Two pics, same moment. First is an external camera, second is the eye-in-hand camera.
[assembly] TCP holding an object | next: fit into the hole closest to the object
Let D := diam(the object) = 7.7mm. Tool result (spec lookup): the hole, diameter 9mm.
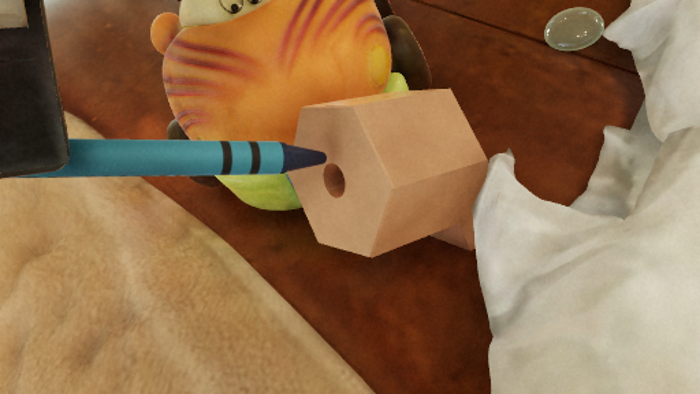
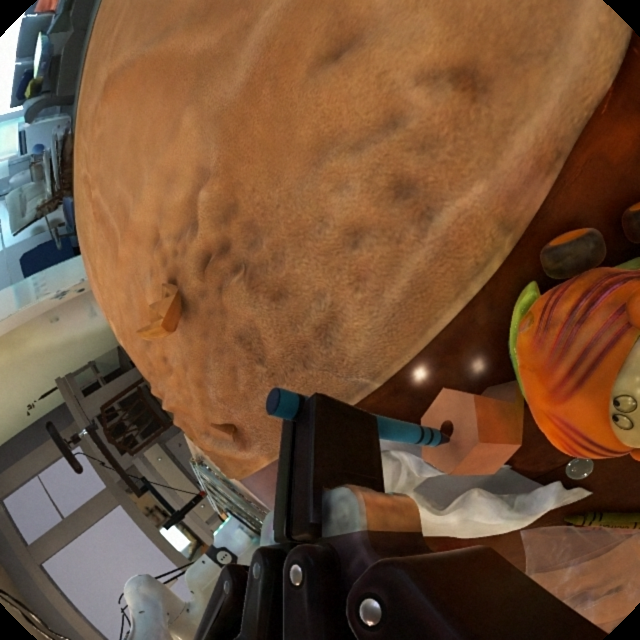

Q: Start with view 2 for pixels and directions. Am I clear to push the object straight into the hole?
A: No. Tilt the object's rear end 15° further from the camera, pivoting on its leading end. Move the object 0.005 m toward the top of the picture and 0.004 m further from the camera. Then guide it straight in.
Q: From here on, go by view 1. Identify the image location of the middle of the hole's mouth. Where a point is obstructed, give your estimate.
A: (334, 180)
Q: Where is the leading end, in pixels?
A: (325, 157)
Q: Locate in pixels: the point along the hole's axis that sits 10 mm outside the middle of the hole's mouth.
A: (301, 189)
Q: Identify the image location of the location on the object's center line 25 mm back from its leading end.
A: (224, 158)
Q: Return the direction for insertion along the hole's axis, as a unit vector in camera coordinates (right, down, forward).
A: [0.77, -0.23, 0.60]
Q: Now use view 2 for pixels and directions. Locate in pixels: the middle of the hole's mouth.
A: (446, 429)
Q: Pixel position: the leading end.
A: (448, 439)
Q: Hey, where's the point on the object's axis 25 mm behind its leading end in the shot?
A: (415, 434)
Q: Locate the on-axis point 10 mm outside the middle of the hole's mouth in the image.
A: (430, 427)
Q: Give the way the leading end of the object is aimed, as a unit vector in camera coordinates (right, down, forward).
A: [0.80, 0.37, 0.47]
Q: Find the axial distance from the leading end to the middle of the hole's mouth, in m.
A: 0.002
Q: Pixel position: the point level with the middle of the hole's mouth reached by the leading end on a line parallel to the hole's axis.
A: (451, 440)
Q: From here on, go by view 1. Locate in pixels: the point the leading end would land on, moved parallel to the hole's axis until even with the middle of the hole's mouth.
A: (332, 156)
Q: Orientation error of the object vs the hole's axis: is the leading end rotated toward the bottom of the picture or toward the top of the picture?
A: down
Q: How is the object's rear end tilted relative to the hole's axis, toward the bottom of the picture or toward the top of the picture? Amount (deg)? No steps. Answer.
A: 12° up
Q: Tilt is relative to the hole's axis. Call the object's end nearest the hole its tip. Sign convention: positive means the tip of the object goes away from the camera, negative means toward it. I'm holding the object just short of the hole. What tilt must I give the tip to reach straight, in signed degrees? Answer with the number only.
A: 9
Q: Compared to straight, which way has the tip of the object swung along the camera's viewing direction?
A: Toward the camera
